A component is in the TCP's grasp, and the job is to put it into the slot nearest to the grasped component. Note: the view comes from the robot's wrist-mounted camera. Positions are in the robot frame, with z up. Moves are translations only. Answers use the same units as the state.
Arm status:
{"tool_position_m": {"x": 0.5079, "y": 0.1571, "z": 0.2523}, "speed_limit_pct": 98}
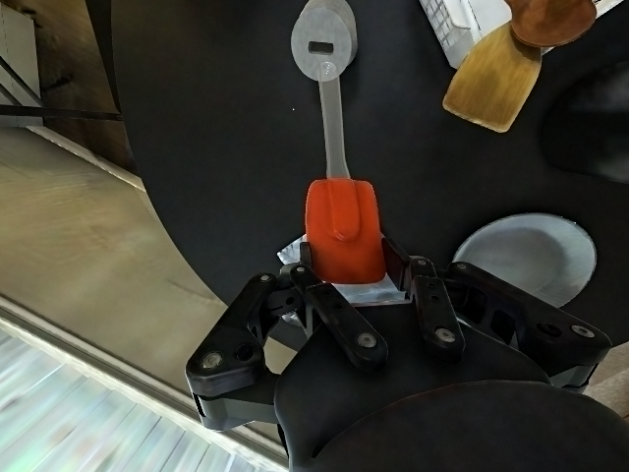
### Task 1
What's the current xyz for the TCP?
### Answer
{"x": 0.5079, "y": 0.1571, "z": 0.2523}
